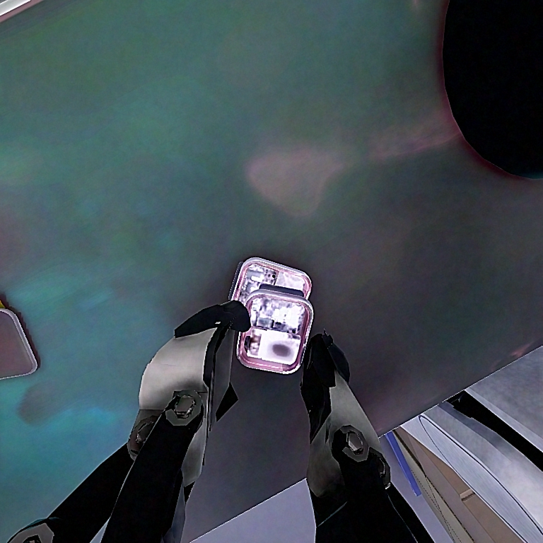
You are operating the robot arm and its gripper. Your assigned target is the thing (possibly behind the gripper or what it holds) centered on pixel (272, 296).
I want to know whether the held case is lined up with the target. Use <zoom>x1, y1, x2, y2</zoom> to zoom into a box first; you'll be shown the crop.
<zoom>170, 180, 390, 400</zoom>
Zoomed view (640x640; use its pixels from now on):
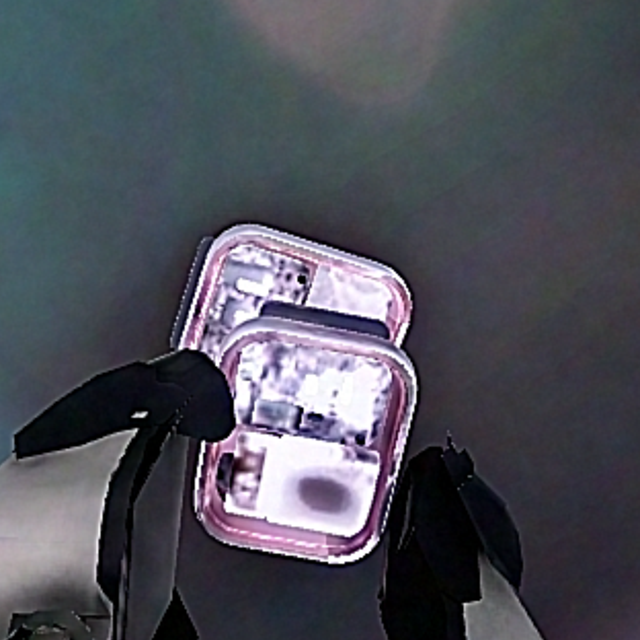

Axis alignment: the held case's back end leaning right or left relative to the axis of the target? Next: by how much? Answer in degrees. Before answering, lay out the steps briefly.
Leading end at x=302, y=420
10 mm back along its center line: x=302, y=445
If it were straight, that would be at x=310, y=445
The difference has a component of 7.1 px left
At about 5.25 px/mm, that's 7.1 / 5.25 = 1.4 mm
Its back end leans asin(1.4 / 10) = 8° that way, so its leading end points right
Answer: left, 8°

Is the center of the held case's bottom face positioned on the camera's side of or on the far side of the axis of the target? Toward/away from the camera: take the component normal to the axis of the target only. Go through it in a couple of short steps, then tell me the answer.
Leading end at x=302, y=420, target at x=298, y=337
Gap along the axis ≈ 4.0 mm
Pushed straight on, it lands at x=300, y=412
Its miss has a component of 71.5 px away from the camera
Scale that way ≈ 4.4 px/mm
Offset = 71.5 / 4.4 = 16.2 mm
Answer: far side
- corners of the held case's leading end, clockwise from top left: x=243, y=292, x=408, y=323, x=356, y=538, x=205, y=510
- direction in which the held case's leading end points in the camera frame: [0.02, -0.21, 0.98]
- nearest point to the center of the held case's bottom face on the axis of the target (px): x=300, y=343
